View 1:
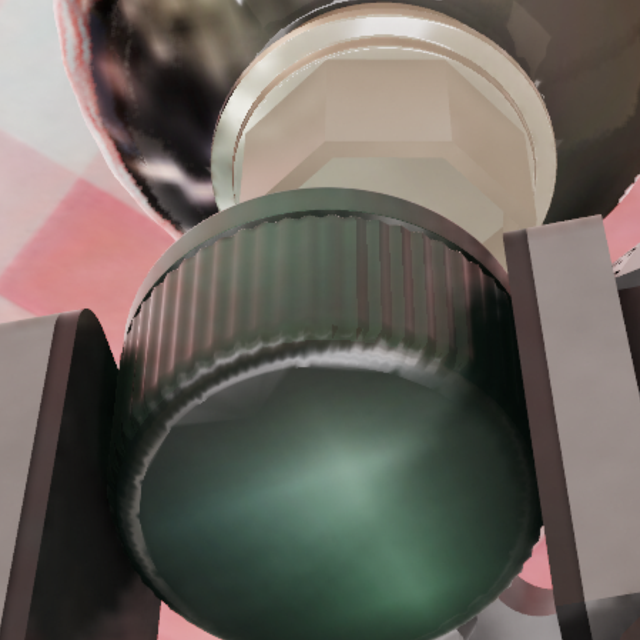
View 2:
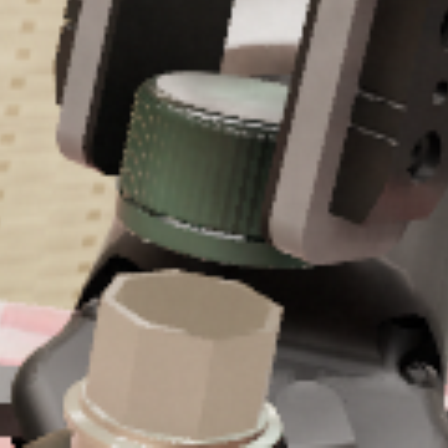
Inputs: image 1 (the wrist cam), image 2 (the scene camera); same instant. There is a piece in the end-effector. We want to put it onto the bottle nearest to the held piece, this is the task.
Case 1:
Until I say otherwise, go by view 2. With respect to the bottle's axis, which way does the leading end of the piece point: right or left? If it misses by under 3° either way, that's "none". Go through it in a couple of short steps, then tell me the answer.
Leading end at (228, 229)
10 mm back along its center line: (243, 154)
If it were straight, that would be at (241, 154)
The difference has a component of 1.4 px right
At about 7.8 px/mm, that's 1.4 / 7.8 = 0.2 mm
Its rear end leans asin(0.2 / 10) = 1° that way, so its leading end points left
Answer: none

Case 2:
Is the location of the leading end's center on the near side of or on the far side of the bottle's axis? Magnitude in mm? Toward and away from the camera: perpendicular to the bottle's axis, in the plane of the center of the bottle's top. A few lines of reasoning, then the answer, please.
View 2: leading end at (228, 229), bottle at (193, 302)
View 1: leading end at (328, 358), bottle at (386, 270)
Let g be the gap along the axis, d the offset away from view 2's camera, and s the offset to the right in view 2
s ≈ 2.9 mm
In view 2 it looks 9.7 mm out along the axis: 0.94 g + 0.34 d = 9.7
In view 1 it looks -4.4 mm across the axis (right is positive): 0.76 d - 0.65 s = -4.4
Solving: g = 11.5 mm, d = -3.3 mm
Answer: Near side, 3.3 mm
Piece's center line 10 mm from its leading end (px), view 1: (328, 445)
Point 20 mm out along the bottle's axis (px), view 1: (390, 425)
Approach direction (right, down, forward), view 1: [-0.02, -0.59, 0.81]
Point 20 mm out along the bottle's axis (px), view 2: (218, 156)
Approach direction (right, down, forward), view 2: [-0.18, 0.98, 0.10]
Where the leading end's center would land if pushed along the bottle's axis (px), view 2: (213, 315)
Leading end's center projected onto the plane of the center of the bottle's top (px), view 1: (329, 272)

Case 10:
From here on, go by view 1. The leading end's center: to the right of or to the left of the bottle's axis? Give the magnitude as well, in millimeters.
Left, 4.4 mm

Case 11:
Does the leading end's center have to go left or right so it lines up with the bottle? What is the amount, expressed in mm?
Right, 4.4 mm
